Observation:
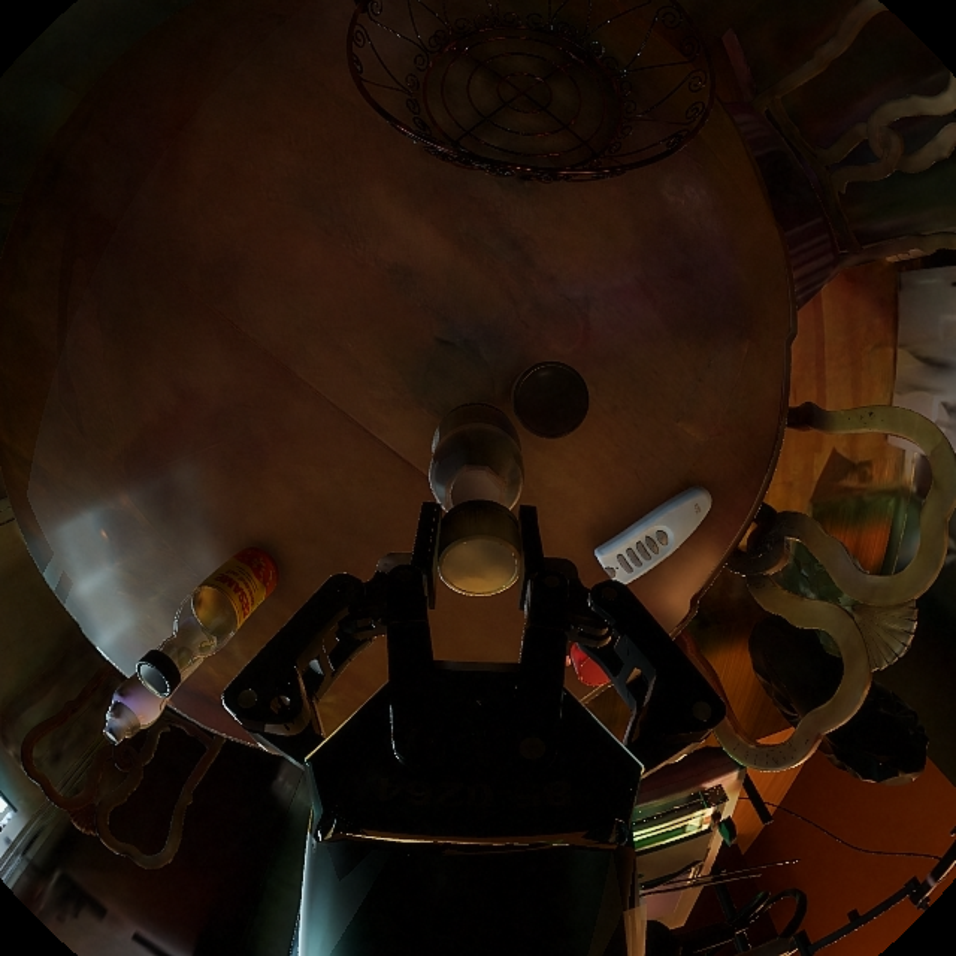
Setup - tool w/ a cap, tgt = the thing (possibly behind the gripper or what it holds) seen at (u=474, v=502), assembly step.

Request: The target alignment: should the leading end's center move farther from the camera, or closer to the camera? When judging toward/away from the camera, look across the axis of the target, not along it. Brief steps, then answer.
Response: Leading end at [479, 533], target at [474, 502]
Gap along the axis ≈ 17.5 mm
Pushed straight on, it lands at [479, 518]
Its miss has a component of 16.1 px farther from the camera
Scale that way ≈ 2.15 px/mm
Offset = 16.1 / 2.15 = 7.5 mm
Answer: Closer
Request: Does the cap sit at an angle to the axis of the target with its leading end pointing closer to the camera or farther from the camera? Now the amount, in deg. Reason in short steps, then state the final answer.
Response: If it were straight, the cap would be seen about 21° from end-on
It's seen about 40° from end-on
Its tail end leans 40 - 21 = 19° farther from the camera, so its leading end points closer to the camera
Answer: 19 degrees closer
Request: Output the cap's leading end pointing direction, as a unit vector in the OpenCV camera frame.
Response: [-0.01, -0.54, 0.84]
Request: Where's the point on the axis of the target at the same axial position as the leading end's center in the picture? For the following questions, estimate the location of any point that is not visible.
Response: [474, 515]
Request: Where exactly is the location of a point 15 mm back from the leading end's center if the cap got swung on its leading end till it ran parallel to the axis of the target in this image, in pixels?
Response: [479, 547]
